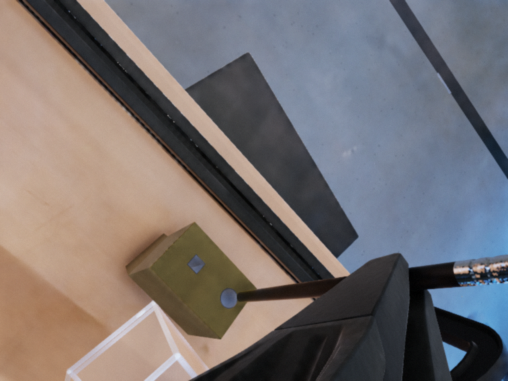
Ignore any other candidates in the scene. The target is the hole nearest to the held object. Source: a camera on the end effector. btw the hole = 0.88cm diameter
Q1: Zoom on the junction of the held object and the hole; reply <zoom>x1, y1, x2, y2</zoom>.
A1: <zoom>190, 240, 290, 340</zoom>
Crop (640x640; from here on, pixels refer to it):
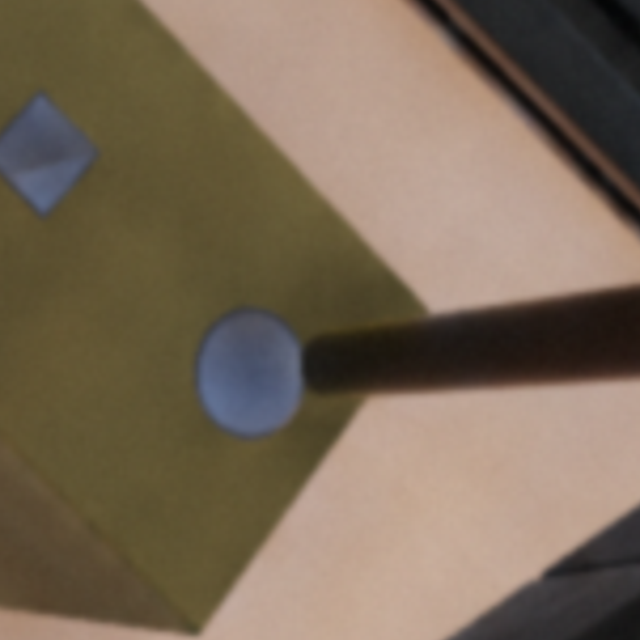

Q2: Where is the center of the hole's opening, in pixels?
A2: [251, 372]

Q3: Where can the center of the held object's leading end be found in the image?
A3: [320, 365]

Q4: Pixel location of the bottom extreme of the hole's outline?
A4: [253, 434]

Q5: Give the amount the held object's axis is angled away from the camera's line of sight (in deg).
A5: 30.2°

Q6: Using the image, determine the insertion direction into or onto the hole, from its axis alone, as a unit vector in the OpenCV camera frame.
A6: [-0.53, 0.28, 0.80]

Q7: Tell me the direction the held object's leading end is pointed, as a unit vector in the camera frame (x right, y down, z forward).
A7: [-0.53, 0.30, 0.79]

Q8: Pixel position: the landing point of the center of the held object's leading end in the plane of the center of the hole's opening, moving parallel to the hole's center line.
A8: [270, 369]

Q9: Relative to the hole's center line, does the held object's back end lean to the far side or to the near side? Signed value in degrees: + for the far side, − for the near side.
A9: +0.6

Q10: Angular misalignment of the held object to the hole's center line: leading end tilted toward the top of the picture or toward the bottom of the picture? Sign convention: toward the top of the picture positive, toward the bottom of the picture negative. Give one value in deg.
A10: -1.0

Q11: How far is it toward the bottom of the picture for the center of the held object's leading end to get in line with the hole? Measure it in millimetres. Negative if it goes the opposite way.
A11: 0

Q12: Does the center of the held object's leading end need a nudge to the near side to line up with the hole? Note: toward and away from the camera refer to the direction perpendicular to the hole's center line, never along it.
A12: Yes
